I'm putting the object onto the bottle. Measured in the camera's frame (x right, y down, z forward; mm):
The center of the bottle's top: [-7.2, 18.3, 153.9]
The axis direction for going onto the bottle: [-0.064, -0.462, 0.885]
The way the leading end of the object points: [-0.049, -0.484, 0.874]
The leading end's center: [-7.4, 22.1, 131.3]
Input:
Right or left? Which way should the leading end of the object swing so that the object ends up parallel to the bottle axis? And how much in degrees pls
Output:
Left, 1°

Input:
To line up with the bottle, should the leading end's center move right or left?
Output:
Right

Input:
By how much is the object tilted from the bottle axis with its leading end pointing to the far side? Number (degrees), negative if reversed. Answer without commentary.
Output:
-1

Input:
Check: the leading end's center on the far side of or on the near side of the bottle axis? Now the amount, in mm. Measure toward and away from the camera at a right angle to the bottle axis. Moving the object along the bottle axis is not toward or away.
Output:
Near side, 7 mm
